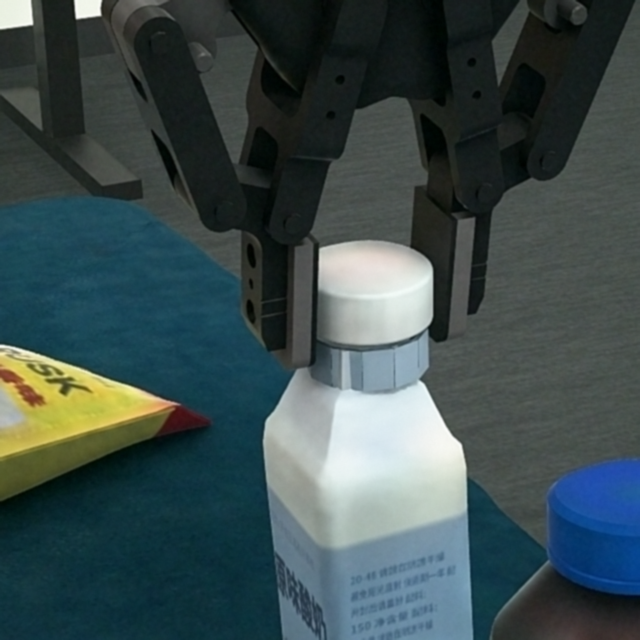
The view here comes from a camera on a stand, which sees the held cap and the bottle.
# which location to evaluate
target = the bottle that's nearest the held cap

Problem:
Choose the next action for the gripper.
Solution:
Tilt the held cap's back end 3 degrees away from the viewer, pivoting on its bottom. Move the held cap 2.2 mm toward the viewer. Then slide it straight on.
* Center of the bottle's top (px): (365, 327)
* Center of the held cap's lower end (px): (364, 315)
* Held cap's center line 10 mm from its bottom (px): (364, 281)
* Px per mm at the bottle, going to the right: 3.8
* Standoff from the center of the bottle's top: 2.5 mm
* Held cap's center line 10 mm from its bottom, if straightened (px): (363, 280)
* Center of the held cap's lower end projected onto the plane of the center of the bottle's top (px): (364, 324)
